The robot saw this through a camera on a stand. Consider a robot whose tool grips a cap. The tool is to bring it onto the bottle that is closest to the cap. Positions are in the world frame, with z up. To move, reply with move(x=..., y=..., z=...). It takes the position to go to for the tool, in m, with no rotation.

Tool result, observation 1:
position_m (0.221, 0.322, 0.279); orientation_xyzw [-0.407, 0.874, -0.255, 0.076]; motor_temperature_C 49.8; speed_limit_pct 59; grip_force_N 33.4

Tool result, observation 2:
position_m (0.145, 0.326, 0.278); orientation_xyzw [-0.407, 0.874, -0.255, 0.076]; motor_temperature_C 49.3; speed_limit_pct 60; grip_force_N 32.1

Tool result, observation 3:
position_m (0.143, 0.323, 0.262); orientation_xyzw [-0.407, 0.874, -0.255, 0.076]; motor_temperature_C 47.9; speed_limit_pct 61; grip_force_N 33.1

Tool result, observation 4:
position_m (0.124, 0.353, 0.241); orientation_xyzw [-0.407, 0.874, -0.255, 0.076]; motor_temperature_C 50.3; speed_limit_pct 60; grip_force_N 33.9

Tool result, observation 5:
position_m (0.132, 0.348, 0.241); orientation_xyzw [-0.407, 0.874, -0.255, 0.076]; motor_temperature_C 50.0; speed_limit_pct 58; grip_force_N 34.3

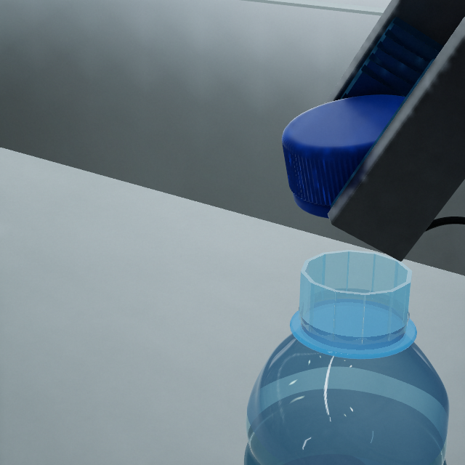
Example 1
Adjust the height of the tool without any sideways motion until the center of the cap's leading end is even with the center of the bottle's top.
move(x=0.132, y=0.348, z=0.205)

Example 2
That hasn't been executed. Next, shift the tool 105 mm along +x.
move(x=0.237, y=0.348, z=0.241)

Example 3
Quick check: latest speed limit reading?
58%
